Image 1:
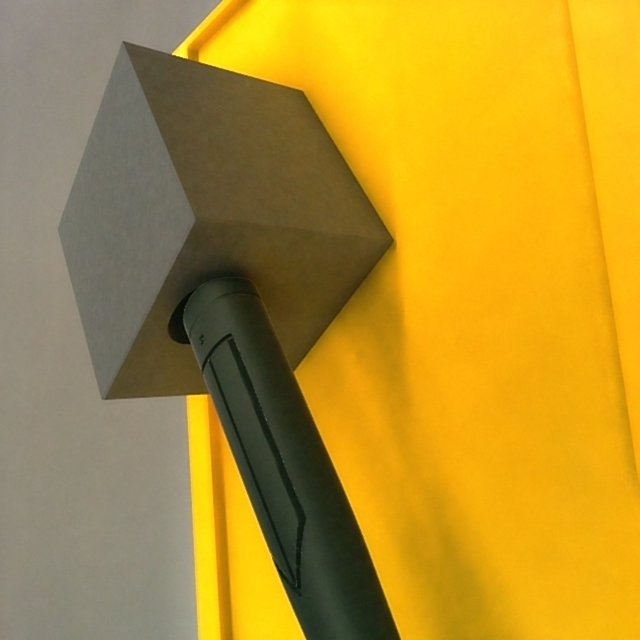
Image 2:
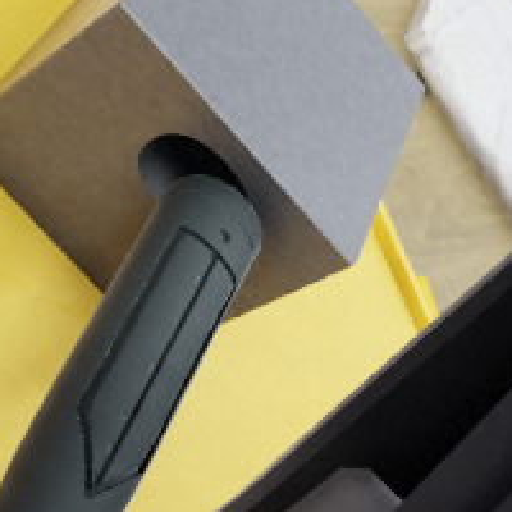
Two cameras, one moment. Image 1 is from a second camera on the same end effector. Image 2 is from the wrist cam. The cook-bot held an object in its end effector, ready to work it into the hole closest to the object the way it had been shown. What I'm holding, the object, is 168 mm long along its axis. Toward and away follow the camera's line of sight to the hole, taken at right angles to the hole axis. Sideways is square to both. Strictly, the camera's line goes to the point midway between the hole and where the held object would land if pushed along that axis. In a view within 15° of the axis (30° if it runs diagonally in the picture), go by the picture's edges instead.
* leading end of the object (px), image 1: (217, 299)
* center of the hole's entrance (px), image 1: (209, 314)
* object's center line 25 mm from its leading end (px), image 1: (256, 397)
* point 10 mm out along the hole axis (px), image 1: (223, 350)
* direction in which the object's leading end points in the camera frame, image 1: [-0.38, -0.77, 0.52]
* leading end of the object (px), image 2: (217, 211)
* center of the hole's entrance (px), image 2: (193, 185)
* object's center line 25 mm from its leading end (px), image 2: (162, 310)
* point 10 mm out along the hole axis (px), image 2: (171, 221)
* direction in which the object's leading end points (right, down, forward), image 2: [0.37, -0.55, 0.75]
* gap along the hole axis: 0.8 mm
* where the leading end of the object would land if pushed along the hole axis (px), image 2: (218, 208)
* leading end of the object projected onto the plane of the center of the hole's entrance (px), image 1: (216, 296)
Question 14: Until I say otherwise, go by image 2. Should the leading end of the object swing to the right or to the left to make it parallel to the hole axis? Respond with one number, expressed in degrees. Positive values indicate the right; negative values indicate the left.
0.5
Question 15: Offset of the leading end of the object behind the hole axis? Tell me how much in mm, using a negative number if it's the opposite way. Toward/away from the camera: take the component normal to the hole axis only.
1.5
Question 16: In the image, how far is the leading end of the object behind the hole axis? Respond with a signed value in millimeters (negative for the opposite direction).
1.5
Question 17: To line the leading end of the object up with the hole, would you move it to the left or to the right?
left
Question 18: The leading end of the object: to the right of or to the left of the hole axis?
right
